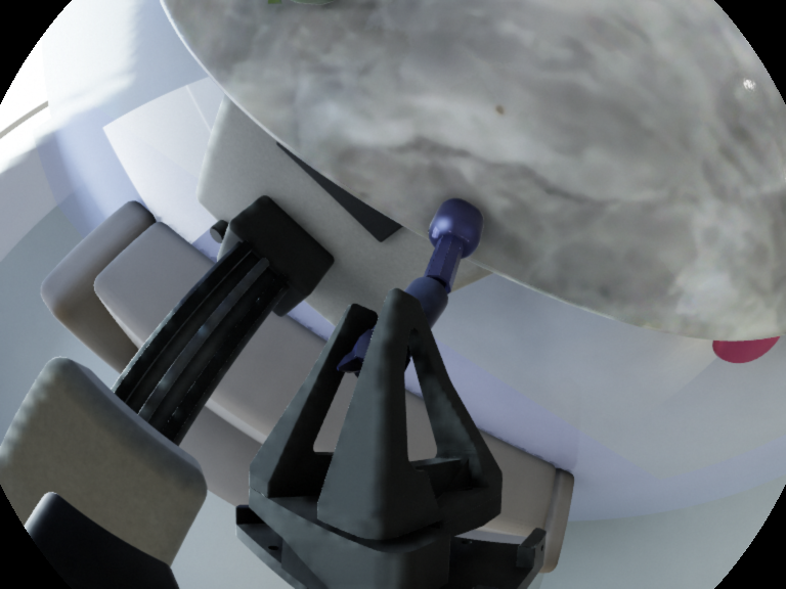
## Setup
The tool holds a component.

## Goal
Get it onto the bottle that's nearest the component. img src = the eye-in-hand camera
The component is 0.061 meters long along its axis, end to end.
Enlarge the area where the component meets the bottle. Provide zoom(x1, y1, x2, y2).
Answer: zoom(370, 220, 480, 330)
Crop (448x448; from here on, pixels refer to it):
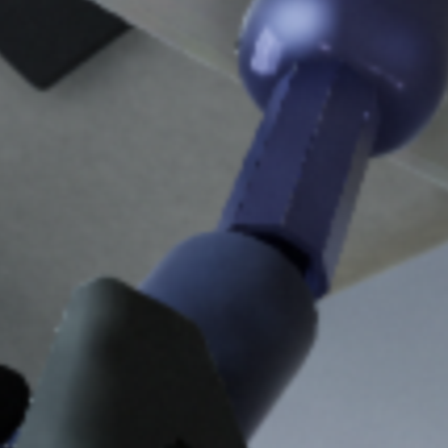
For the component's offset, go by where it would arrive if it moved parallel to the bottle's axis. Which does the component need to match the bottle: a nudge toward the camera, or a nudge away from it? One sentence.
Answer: It needs a nudge away from the camera.
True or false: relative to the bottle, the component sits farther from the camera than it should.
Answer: False
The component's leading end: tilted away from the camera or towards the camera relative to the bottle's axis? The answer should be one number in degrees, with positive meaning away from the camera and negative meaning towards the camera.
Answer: +11
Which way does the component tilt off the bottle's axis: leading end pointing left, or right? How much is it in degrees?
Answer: 9 degrees right
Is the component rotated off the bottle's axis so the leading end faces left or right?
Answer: right
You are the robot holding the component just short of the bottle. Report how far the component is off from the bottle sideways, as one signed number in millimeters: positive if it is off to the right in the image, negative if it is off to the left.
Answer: -1.8 mm
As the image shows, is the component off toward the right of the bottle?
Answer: No
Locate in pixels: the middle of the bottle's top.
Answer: (267, 270)
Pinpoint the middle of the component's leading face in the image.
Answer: (236, 307)
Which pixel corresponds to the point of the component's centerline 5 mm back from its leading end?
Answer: (219, 329)
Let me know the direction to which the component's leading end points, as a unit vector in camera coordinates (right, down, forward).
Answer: [0.47, -0.49, 0.74]
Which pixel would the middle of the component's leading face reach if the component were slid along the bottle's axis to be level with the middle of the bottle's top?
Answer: (258, 252)
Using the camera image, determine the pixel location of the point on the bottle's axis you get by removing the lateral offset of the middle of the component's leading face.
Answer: (245, 325)
